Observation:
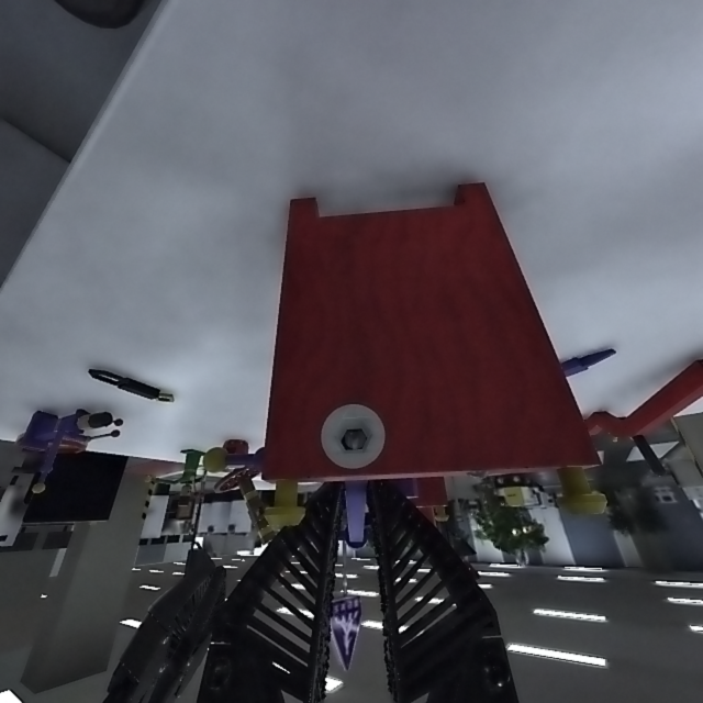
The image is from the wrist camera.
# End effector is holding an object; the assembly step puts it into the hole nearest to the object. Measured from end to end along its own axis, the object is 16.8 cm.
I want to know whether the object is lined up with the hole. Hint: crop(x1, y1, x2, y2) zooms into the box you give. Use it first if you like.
crop(290, 360, 400, 470)
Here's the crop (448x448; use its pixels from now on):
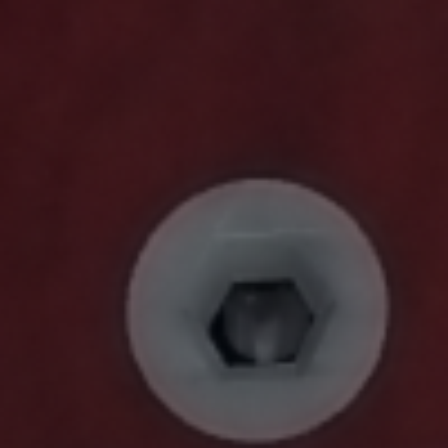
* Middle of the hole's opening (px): (264, 334)
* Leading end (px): (266, 267)
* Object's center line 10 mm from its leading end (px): (266, 333)
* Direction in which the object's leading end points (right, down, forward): [-0.01, -0.66, -0.75]
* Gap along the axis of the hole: 1 mm
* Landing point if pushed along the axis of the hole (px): (264, 261)
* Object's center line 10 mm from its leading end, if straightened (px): (274, 306)
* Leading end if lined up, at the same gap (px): (266, 339)
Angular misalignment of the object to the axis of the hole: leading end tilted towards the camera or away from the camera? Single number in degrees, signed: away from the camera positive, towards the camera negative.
10
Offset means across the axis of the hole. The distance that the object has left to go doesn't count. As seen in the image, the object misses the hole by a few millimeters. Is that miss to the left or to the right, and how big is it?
To the right, 1 mm
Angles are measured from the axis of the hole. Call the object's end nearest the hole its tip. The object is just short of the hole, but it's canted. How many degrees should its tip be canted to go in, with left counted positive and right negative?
+6°
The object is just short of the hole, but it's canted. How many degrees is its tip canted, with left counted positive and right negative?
-6°
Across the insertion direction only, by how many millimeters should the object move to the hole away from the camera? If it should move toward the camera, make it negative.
-5 mm
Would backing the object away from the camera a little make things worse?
Yes
